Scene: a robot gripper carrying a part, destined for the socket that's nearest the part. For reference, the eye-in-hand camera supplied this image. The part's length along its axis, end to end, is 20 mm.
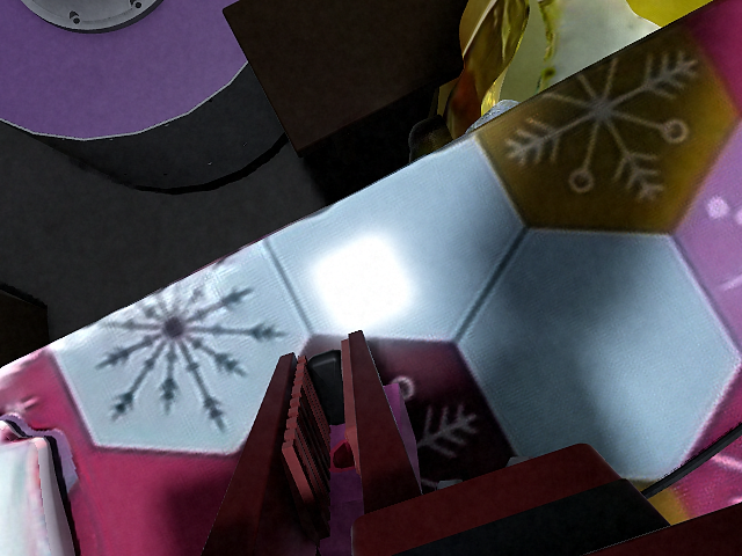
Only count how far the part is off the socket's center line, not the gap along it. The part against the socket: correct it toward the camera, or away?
away
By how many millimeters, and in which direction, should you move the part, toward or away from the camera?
4.2 mm away from the camera
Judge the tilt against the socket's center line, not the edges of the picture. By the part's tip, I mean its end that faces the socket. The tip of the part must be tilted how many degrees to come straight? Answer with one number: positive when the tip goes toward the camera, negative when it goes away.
-8.6°
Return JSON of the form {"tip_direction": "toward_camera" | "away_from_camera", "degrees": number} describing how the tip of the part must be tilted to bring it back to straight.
{"tip_direction": "away_from_camera", "degrees": 8.6}
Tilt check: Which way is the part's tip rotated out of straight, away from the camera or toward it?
The tip is rotated 8.6° toward the camera.
